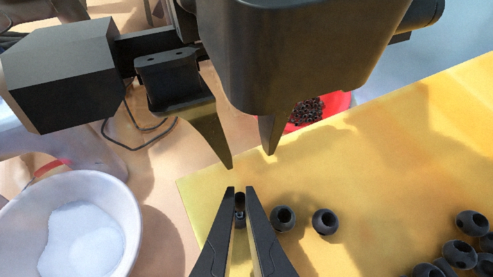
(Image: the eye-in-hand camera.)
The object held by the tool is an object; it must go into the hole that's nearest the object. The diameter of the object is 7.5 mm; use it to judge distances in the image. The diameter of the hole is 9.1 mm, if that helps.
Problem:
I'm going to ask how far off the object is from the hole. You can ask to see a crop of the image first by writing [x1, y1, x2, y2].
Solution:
[180, 170, 280, 270]
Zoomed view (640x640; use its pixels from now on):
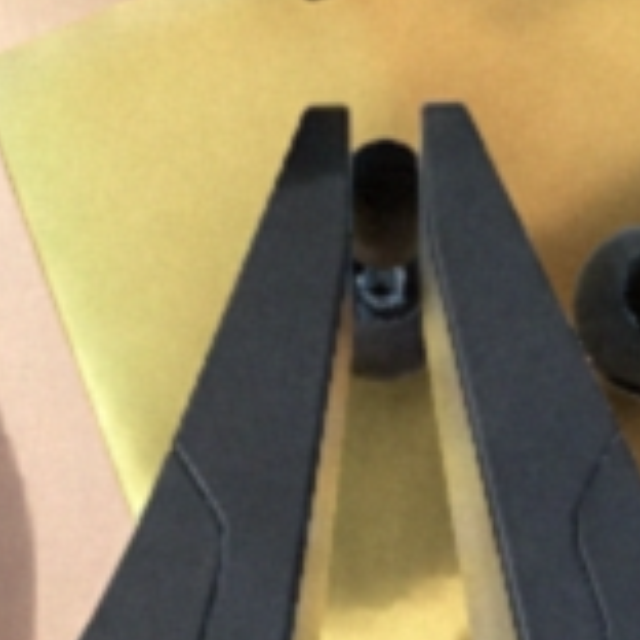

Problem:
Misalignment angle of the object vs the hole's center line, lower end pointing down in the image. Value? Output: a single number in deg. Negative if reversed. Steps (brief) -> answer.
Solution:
Lower end at (384, 236)
10 mm back along its center line: (384, 186)
If it were straight, that would be at (386, 207)
The difference has a component of 21.8 px up in the image
At about 10.55 px/mm, that's 21.8 / 10.55 = 2.1 mm
Its back end leans asin(2.1 / 10) = 12° that way, so its lower end points down in the image
Answer: 12

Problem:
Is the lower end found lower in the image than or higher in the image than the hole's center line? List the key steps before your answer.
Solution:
Lower end at (384, 236), hole at (382, 275)
Gap along the axis ≈ 7.6 mm
Pushed straight in, it lands at (383, 257)
Its miss has a component of 18.2 px up in the image
Scale that way ≈ 9.86 px/mm
Offset = 18.2 / 9.86 = 1.8 mm
Answer: Higher

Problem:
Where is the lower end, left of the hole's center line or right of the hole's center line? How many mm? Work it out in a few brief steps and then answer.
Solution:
Lower end at (384, 236), hole at (382, 275)
Gap along the axis ≈ 7.6 mm
Pushed straight in, it lands at (383, 257)
Its miss has a component of 0.2 px right
Scale that way ≈ 9.77 px/mm
Offset = 0.2 / 9.77 = 0.0 mm
Answer: 0.0 mm
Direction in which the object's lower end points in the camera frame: [-0.02, 0.67, 0.74]
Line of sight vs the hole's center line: 14°
